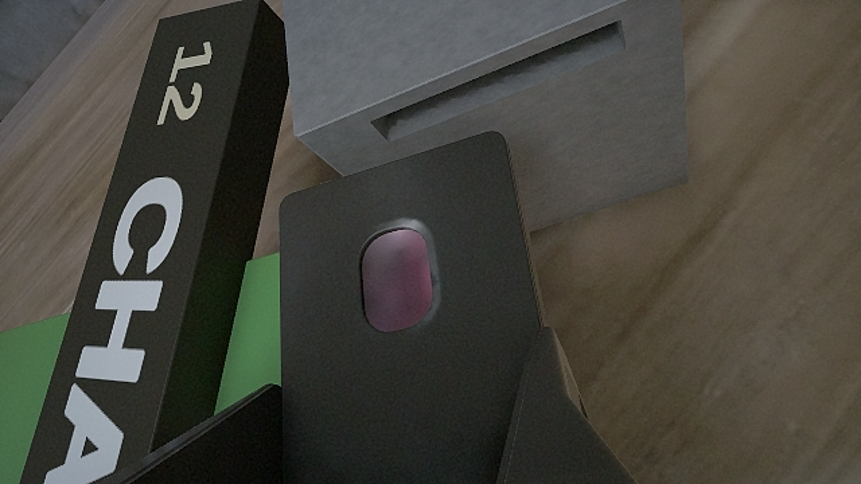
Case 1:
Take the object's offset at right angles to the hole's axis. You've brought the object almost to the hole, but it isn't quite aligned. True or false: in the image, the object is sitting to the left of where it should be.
True
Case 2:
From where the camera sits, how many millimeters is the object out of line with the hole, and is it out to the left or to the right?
29 mm, to the left
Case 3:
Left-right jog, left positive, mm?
-29 mm
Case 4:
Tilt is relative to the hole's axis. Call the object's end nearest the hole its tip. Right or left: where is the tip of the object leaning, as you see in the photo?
right
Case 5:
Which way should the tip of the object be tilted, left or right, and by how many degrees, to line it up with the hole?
Left, 3.1 degrees
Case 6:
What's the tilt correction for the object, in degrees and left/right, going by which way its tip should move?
3.1° left
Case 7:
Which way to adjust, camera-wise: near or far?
Near.
